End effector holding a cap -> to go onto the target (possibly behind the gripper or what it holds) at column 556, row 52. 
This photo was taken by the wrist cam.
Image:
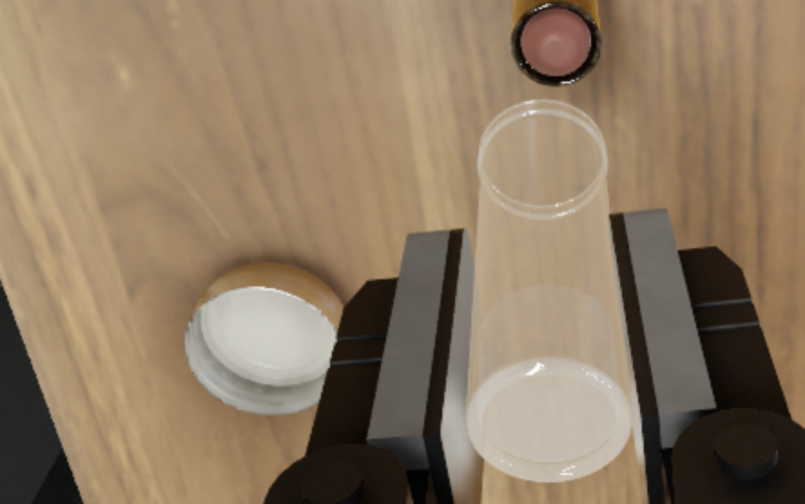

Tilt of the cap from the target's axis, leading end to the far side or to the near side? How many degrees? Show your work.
Leading end at (542, 154)
50 mm back along its center line: (549, 408)
If it were straight, that would be at (540, 379)
The difference has a component of 30.1 px to the far side
At about 7.67 px/mm, that's 30.1 / 7.67 = 3.9 mm
Its back end leans asin(3.9 / 50) = 4° that way, so its leading end points to the near side
Answer: 4° to the near side
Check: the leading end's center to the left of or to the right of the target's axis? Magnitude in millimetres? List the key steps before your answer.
Leading end at (542, 154), target at (556, 52)
Gap along the axis ≈ 27.5 mm
Pushed straight on, it lands at (542, 77)
Its miss has a component of 13.4 px left
Scale that way ≈ 6.14 px/mm
Offset = 13.4 / 6.14 = 2.2 mm
Answer: 2.2 mm left
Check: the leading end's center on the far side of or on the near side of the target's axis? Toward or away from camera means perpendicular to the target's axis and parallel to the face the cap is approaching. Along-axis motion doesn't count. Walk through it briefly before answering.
Leading end at (542, 154), target at (556, 52)
Gap along the axis ≈ 27.5 mm
Pushed straight on, it lands at (542, 77)
Its miss has a component of 24.6 px to the far side
Scale that way ≈ 5.67 px/mm
Offset = 24.6 / 5.67 = 4.3 mm
Answer: Far side
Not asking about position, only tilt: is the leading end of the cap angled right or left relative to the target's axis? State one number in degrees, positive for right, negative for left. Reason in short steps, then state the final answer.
Leading end at (542, 154)
50 mm back along its center line: (549, 408)
If it were straight, that would be at (540, 379)
The difference has a component of 8.4 px right
At about 9.7 px/mm, that's 8.4 / 9.7 = 0.9 mm
Its back end leans asin(0.9 / 50) = 1° that way, so its leading end points left
Answer: -1
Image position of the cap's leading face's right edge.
(606, 153)
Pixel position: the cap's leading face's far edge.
(542, 207)
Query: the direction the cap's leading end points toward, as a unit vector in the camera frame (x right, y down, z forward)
[0.00, -0.52, 0.85]
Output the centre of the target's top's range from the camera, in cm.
18.2 cm
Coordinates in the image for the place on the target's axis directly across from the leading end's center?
(557, 126)
